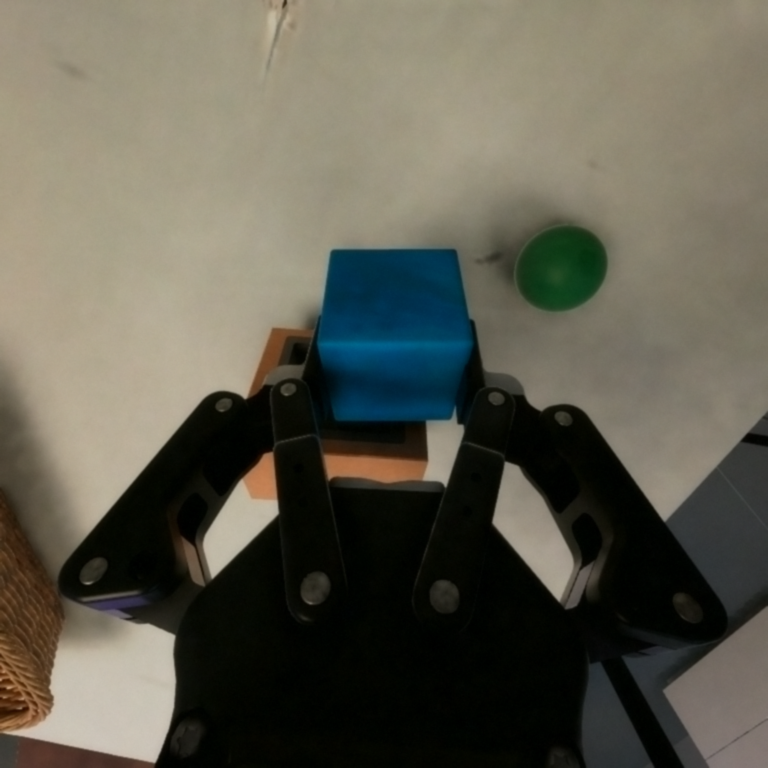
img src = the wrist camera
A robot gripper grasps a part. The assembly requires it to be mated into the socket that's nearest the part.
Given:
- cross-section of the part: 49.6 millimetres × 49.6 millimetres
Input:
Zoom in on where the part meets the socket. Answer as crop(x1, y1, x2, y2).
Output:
crop(230, 140, 630, 540)
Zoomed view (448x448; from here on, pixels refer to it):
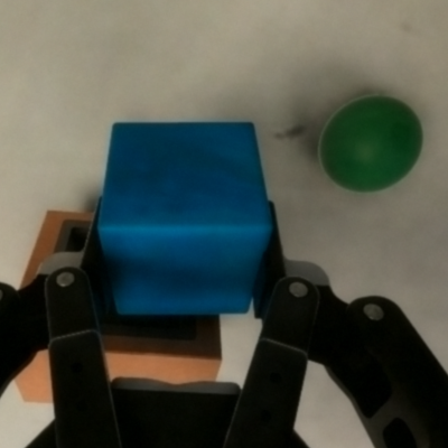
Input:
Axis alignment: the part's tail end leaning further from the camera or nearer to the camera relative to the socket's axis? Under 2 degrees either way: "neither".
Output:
nearer
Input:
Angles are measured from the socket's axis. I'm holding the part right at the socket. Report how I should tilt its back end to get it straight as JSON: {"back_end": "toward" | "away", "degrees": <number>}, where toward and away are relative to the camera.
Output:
{"back_end": "away", "degrees": 6}
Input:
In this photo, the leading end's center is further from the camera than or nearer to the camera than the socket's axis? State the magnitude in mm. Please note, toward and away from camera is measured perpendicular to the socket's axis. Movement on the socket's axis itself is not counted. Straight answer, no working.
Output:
0.6 mm nearer
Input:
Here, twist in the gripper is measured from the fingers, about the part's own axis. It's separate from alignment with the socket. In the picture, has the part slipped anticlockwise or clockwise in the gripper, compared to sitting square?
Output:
anticlockwise
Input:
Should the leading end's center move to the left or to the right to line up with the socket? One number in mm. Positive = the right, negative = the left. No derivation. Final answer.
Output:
-24.6
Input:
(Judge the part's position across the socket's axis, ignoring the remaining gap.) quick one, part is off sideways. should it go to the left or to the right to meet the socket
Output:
to the left
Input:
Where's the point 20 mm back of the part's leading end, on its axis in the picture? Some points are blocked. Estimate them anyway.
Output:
(182, 231)
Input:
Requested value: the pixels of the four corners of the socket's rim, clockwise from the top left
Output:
(72, 226), (185, 235), (183, 329), (45, 320)
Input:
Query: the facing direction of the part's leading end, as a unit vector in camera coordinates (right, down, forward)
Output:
[0.01, 0.57, 0.82]
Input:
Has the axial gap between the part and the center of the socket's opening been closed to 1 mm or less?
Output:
no
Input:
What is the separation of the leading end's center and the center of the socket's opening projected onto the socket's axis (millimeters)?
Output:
9.0
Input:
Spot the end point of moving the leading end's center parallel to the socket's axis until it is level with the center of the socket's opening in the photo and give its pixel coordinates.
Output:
(180, 277)
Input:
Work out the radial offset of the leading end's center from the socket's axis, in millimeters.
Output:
24.6
